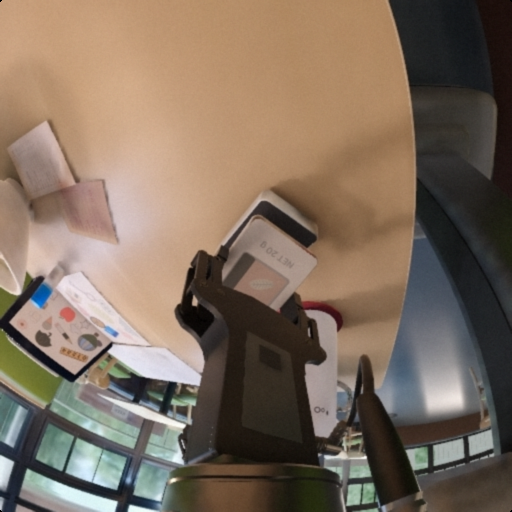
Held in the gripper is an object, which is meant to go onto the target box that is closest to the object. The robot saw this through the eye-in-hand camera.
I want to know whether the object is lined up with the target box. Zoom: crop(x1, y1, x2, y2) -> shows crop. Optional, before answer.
crop(160, 140, 360, 340)
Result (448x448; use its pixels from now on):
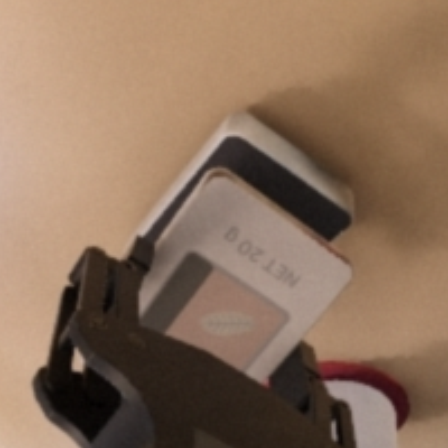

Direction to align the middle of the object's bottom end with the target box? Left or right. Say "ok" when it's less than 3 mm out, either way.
ok

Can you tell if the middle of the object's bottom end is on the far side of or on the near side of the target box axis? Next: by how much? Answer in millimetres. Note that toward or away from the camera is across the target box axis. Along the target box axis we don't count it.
6.2 mm to the far side

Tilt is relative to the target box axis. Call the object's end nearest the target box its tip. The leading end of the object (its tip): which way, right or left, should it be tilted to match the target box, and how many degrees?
Right, 6°

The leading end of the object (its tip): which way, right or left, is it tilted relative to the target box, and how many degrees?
Left, 6°

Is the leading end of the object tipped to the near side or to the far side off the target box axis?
far side

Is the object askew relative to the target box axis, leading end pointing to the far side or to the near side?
far side
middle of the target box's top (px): [226, 246]
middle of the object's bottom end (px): [213, 308]
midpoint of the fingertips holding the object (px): [214, 313]
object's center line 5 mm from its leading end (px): [213, 314]
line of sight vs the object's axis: 25°
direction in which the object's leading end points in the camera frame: [-0.02, -0.35, 0.94]
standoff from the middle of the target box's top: 28.0 mm
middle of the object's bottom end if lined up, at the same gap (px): [215, 297]
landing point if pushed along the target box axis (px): [224, 257]
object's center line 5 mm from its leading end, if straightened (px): [210, 318]
